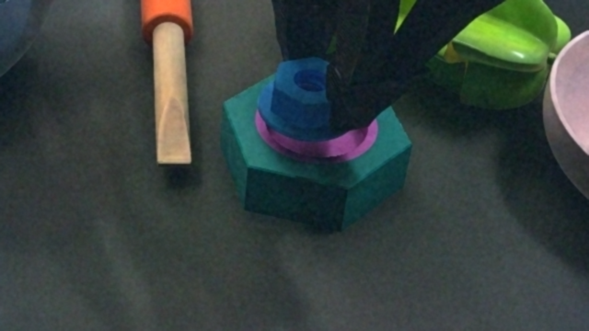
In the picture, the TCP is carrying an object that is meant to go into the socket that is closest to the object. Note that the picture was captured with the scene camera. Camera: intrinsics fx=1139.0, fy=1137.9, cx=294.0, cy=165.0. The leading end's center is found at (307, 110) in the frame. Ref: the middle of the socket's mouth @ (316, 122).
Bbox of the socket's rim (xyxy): [265, 90, 367, 157]
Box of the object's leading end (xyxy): [257, 79, 357, 143]
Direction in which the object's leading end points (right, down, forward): [-0.11, 0.74, 0.66]
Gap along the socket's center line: 7 mm
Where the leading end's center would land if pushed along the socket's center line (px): (305, 126)
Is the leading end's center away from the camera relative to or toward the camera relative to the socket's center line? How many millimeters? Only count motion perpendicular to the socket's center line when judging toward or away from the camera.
Toward, 3 mm
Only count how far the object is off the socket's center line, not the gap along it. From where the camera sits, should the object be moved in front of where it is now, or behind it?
behind
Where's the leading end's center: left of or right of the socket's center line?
Left
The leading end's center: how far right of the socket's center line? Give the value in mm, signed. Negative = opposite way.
-4
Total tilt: 1 degree
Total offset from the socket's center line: 5 mm
